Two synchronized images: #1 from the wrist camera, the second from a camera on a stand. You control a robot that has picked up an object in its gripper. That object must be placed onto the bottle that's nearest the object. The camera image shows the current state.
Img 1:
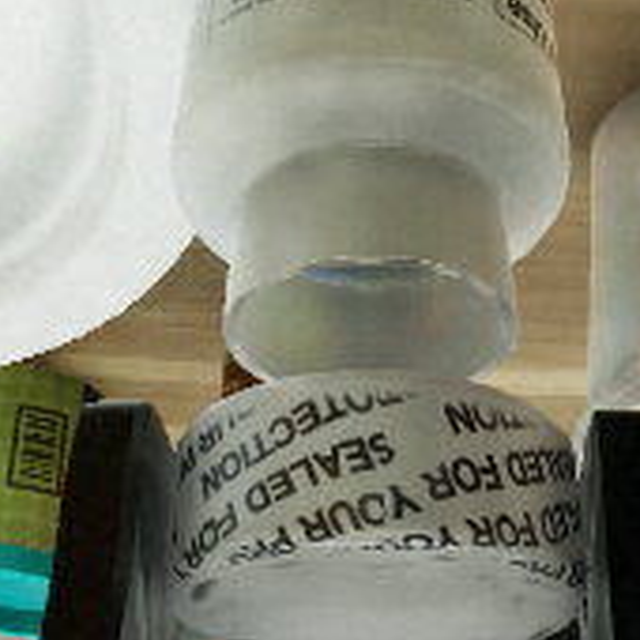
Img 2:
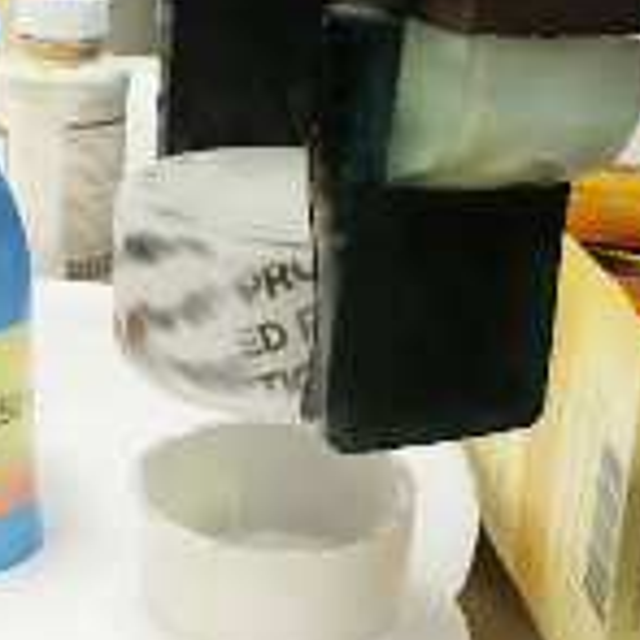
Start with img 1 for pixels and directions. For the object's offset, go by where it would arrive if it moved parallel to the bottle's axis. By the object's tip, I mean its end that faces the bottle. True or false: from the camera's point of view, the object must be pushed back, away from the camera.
True
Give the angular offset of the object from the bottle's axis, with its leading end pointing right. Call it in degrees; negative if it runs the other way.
1
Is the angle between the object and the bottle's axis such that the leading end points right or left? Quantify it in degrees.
1° right
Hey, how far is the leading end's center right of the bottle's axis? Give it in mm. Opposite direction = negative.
0.4
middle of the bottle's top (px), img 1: (370, 338)
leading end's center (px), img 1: (375, 456)
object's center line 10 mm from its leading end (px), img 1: (376, 550)
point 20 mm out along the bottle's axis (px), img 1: (372, 513)
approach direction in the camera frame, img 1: [-0.05, -0.72, 0.69]
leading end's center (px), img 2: (297, 350)
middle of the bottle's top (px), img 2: (273, 478)
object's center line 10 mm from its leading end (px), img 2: (302, 257)
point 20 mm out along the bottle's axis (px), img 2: (278, 303)
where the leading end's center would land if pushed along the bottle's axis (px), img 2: (293, 477)
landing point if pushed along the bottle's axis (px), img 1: (374, 328)
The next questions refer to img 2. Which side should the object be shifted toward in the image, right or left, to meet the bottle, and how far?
Left, 2.2 mm
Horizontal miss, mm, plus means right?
2.2 mm
